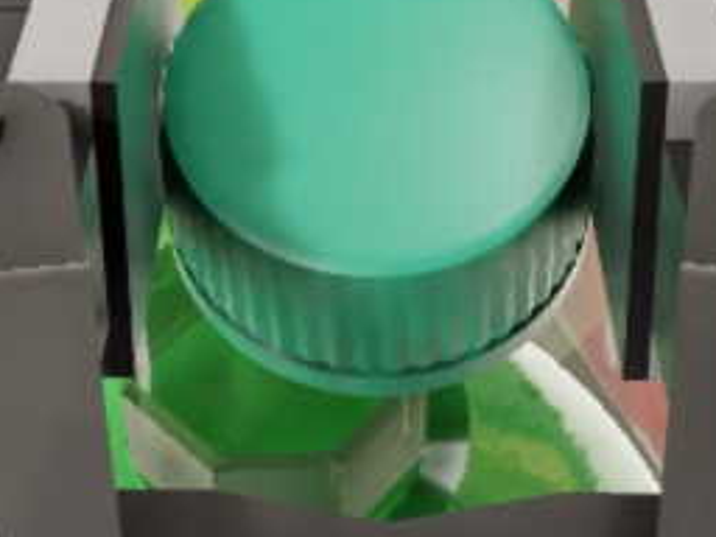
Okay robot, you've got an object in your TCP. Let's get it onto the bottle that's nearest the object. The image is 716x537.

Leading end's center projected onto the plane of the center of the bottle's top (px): [374, 310]
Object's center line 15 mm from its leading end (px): [375, 94]
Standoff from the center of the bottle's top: 15 mm
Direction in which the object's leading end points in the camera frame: [0.05, 0.62, 0.79]
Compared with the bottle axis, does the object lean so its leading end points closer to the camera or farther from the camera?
Farther
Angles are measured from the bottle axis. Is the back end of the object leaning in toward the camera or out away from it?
toward
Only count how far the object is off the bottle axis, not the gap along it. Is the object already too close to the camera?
No
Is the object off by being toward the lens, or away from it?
Away from the lens, 2 mm.
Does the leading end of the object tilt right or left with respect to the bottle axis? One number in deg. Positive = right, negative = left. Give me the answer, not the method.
1
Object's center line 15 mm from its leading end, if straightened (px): [380, 86]
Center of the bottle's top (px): [271, 330]
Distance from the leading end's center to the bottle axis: 9 mm
